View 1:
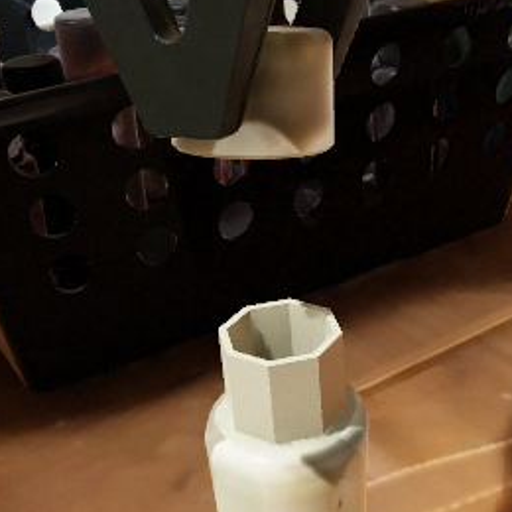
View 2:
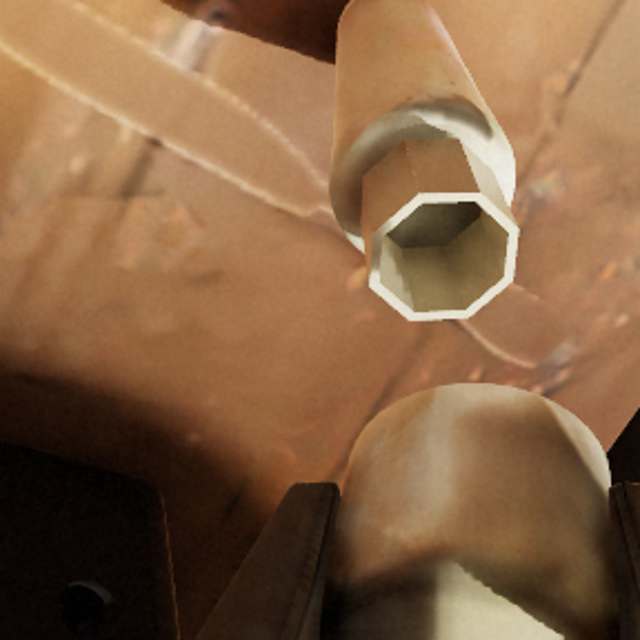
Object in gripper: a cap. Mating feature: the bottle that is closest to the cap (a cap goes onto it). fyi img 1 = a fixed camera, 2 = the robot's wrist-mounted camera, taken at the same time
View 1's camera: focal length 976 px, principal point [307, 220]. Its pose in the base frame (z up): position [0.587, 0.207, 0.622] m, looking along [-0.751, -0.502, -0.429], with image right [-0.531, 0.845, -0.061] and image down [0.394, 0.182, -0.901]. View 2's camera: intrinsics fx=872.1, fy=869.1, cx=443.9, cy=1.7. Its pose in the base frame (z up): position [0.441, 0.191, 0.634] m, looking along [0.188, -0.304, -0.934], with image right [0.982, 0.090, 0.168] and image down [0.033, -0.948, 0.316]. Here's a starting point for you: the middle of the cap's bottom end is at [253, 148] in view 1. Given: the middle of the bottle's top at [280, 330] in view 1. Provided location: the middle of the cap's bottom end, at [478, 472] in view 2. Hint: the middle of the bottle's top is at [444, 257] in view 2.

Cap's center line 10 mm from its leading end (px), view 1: [253, 89]
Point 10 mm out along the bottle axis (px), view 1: [276, 281]
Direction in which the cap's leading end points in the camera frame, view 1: [0.00, 0.98, 0.20]
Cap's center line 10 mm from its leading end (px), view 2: [473, 562]
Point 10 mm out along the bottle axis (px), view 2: [456, 302]
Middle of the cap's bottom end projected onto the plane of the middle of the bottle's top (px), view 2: [429, 279]
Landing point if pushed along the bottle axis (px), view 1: [269, 321]
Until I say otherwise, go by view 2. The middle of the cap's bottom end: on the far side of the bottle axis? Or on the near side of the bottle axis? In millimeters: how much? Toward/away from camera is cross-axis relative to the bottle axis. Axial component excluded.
2.9 mm to the far side
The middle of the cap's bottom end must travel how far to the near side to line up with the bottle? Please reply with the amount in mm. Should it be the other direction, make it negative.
2.9
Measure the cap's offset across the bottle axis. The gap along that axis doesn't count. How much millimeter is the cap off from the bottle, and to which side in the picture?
2.8 mm to the left
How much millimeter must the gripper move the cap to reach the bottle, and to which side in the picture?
2.8 mm to the right
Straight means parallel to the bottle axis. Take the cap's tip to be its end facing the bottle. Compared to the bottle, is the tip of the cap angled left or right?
Right.
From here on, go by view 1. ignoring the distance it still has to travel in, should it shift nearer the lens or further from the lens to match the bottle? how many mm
nearer the lens, 3.5 mm
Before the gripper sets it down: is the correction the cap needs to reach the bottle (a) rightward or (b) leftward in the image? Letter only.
a
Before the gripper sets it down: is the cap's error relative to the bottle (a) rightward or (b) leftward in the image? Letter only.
b
